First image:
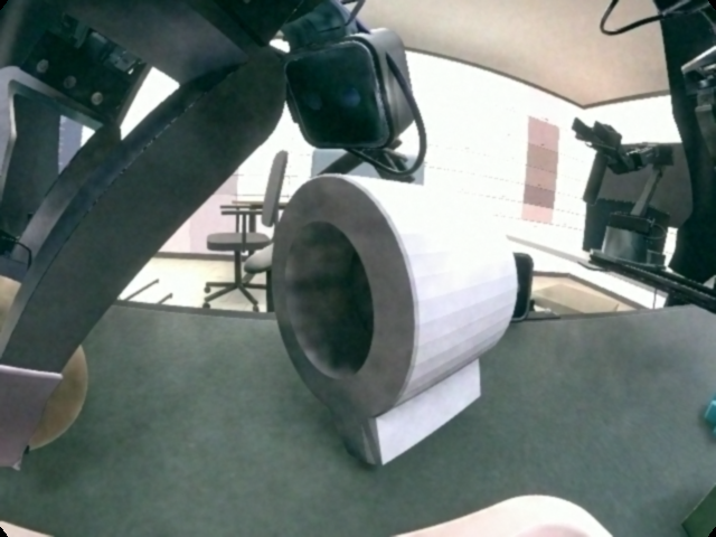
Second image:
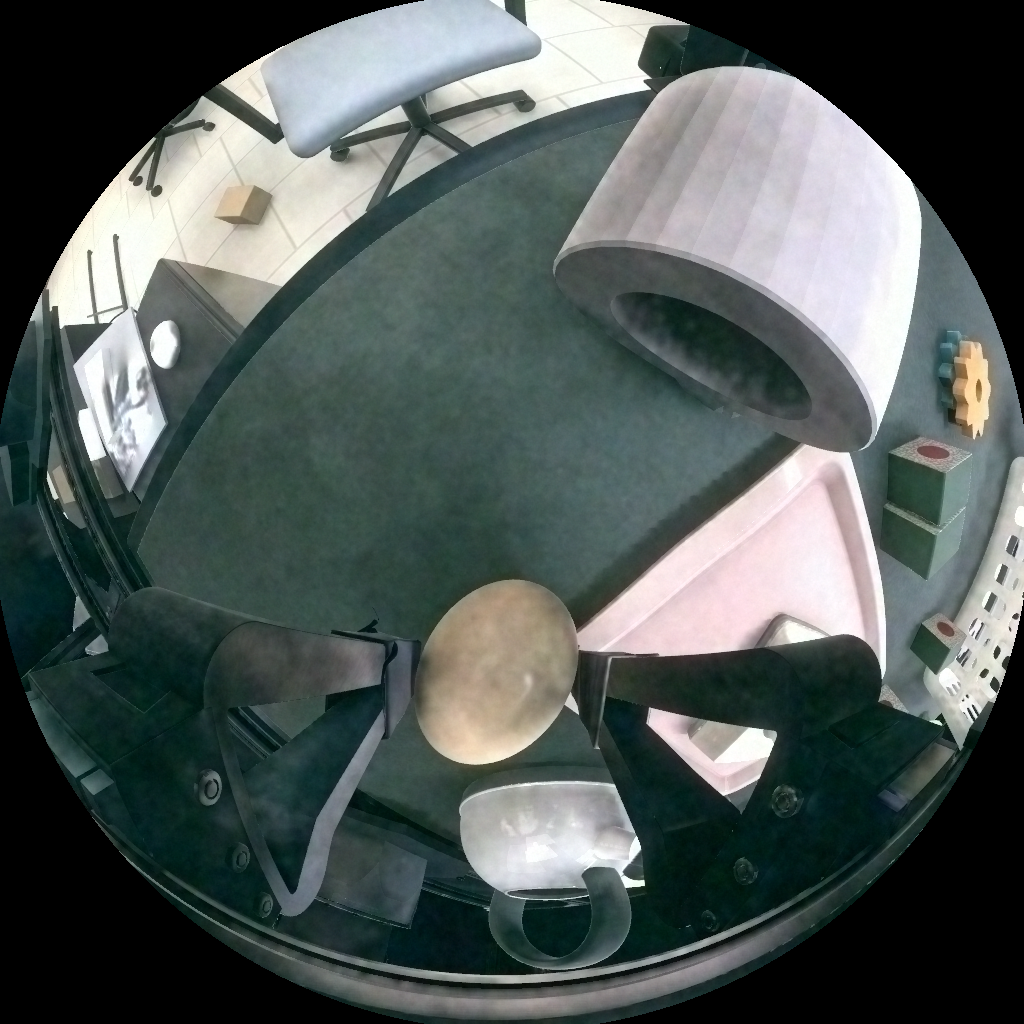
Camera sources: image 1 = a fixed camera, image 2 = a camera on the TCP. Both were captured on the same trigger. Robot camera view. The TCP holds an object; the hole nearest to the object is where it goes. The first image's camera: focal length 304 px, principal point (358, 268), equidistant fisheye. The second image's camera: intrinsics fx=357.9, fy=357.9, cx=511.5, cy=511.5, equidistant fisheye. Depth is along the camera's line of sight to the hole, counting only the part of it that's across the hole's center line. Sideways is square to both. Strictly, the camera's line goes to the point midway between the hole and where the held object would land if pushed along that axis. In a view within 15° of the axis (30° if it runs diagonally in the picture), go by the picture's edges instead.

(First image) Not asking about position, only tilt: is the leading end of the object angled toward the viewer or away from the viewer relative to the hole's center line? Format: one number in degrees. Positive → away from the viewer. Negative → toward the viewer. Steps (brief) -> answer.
If it were straight, the object would be seen about 105° from end-on
It's seen about 98° from end-on
Its rear end leans 105 - 98 = 7° toward the viewer, so its leading end points away from the viewer
Answer: 7
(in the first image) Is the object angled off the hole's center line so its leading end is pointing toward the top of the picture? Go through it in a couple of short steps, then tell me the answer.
Leading end at (87, 375)
10 mm back along its center line: (50, 371)
If it were straight, that would be at (52, 379)
The difference has a component of 8.2 px toward the top of the picture
At about 4.35 px/mm, that's 8.2 / 4.35 = 1.9 mm
Its rear end leans asin(1.9 / 10) = 11° that way, so its leading end points toward the bottom of the picture
Answer: No
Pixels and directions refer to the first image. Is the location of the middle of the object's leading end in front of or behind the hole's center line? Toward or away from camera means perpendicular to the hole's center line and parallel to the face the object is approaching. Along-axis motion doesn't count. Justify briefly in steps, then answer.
The first image: leading end at (87, 375), hole at (319, 301)
The second image: leading end at (541, 588), hole at (710, 359)
Let g be the gap along the axis, d the offset away from the first image's camera, and s the offset downward in the first image
s ≈ 7.9 mm
In the first image it looks 58.5 mm out along the axis: 0.86 g + 0.51 d - 0.03 s = 58.5
In the second image it looks -7.7 mm across the axis (right is positive): -1.0 d + 0.09 s = -7.7
Solving: g = 63.3 mm, d = 8.4 mm
Answer: Behind
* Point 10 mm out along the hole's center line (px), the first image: (286, 307)
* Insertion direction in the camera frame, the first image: [0.77, -0.09, 0.62]
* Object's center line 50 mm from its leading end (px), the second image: (465, 725)
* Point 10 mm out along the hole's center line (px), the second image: (688, 403)
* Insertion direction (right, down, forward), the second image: [0.43, -0.84, -0.33]
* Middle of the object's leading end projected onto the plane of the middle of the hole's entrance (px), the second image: (673, 352)
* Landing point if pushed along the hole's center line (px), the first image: (311, 332)
